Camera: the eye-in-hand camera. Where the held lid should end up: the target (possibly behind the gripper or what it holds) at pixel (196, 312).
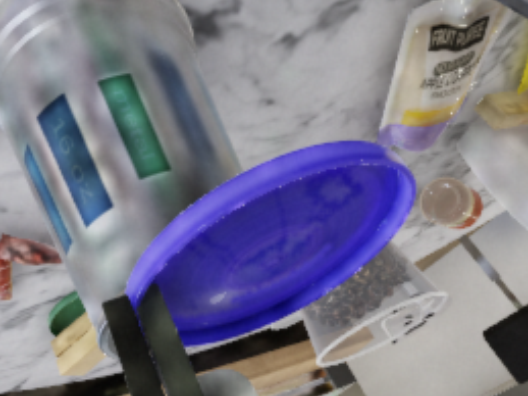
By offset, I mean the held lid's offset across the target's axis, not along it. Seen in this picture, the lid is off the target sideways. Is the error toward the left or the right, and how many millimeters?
Toward the right, 28 mm
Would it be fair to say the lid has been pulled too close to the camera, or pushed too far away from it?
pulled
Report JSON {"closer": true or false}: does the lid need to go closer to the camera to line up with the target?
{"closer": false}
